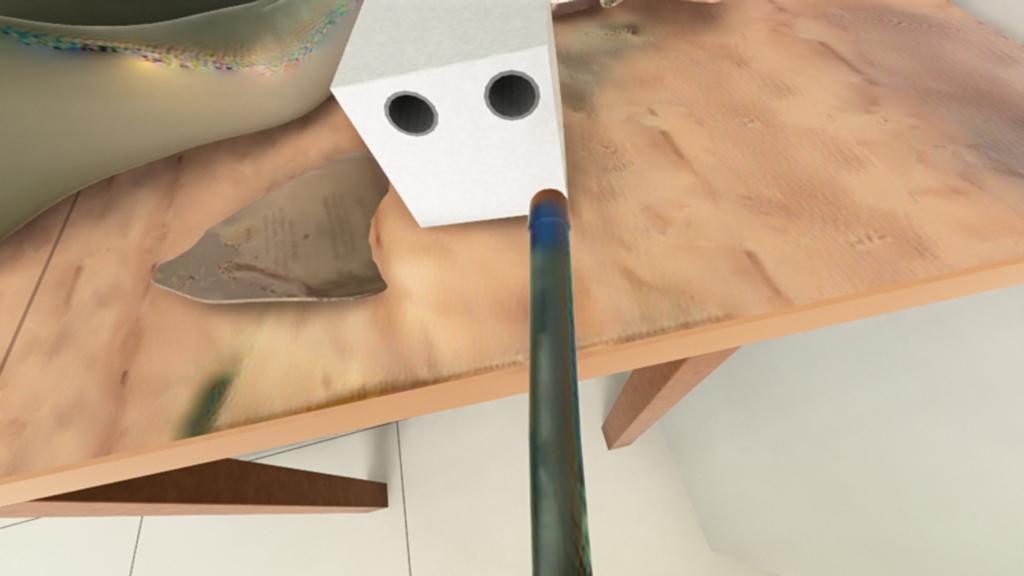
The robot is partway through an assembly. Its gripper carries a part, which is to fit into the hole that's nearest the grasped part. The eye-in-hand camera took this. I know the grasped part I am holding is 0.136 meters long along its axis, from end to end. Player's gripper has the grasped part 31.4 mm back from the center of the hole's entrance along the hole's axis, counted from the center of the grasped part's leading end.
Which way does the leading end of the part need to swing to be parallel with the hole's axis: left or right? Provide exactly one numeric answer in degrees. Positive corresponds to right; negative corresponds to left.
0
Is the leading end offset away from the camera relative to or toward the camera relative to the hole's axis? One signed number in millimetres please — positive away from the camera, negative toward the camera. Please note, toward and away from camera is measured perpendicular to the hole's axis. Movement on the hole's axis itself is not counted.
2.1
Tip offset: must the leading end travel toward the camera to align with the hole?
Yes
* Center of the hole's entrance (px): (512, 96)
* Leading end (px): (548, 197)
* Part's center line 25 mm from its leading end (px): (551, 301)
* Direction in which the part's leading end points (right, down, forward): [0.02, -0.87, 0.49]
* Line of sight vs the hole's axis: 35 degrees
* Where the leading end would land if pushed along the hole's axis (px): (545, 103)
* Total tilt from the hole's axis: 0 degrees
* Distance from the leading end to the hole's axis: 8.7 mm
